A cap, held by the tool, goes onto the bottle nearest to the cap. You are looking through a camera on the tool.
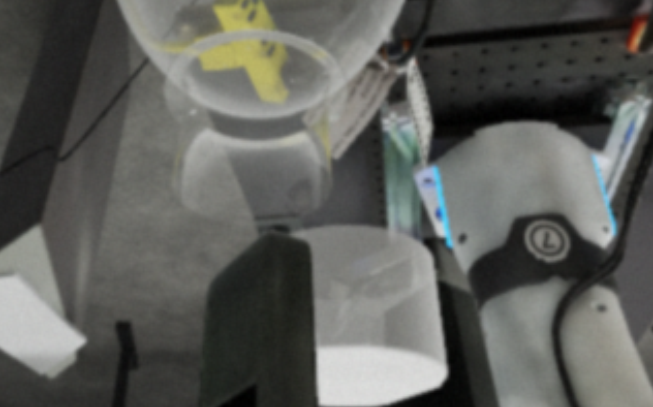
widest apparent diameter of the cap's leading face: 174 px
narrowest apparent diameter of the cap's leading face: 76 px
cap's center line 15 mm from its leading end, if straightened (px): (351, 361)
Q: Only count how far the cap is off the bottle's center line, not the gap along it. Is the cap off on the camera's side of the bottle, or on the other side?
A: the other side
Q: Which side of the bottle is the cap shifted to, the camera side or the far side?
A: The far side, 14.6 mm.
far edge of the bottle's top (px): (260, 151)
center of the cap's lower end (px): (345, 266)
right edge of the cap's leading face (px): (432, 267)
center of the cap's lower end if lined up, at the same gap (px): (251, 227)
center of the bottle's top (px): (256, 100)
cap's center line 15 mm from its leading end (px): (348, 361)
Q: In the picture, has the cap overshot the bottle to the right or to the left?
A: It has overshot to the right.
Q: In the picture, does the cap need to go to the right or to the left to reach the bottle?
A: It needs to go to the left.
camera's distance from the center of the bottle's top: 12.0 cm
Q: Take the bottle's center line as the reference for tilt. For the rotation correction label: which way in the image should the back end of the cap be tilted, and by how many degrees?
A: Right, 2°
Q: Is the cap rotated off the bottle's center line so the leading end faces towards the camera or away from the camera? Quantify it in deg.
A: 0 deg
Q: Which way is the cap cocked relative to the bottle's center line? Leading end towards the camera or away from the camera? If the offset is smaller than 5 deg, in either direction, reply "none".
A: none
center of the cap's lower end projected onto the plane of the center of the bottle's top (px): (337, 144)
